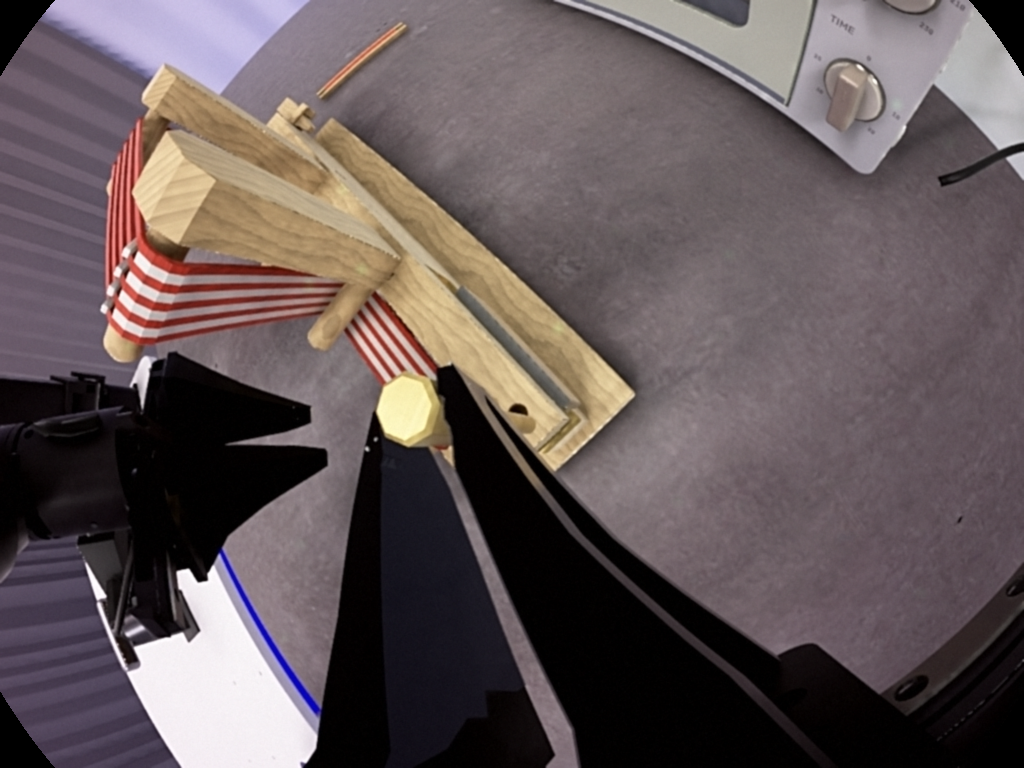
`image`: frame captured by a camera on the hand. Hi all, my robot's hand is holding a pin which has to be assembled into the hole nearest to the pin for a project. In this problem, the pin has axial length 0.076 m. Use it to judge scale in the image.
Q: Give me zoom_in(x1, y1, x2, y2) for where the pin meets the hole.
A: zoom_in(490, 370, 590, 470)
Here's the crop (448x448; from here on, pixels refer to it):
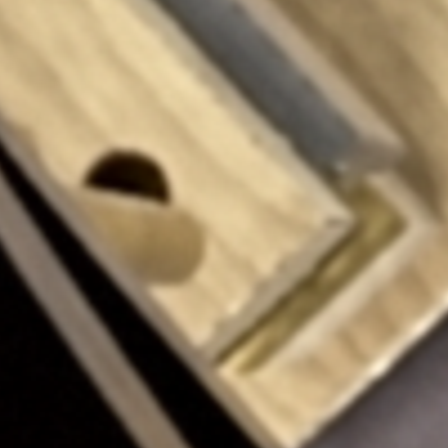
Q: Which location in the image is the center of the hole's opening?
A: [124, 195]
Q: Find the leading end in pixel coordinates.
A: [170, 247]
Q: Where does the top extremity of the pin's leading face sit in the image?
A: [173, 207]
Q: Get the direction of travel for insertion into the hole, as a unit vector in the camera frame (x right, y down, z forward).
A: [0.32, 0.09, 0.94]
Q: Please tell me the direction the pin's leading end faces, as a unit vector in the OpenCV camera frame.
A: [0.30, 0.13, 0.95]
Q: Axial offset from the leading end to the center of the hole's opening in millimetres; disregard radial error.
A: 11 mm
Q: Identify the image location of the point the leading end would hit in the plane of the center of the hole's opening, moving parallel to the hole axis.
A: [209, 247]
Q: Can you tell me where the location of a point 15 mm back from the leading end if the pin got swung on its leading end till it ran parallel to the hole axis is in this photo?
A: [106, 248]
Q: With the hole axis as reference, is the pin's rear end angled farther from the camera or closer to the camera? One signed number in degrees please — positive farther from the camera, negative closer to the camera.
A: -1
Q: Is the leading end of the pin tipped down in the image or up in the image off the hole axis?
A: down
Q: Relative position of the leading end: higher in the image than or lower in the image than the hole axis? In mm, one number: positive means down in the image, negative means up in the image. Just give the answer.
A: 4
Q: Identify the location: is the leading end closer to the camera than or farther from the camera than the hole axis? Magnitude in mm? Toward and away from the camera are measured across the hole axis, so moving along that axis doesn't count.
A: closer, 7 mm
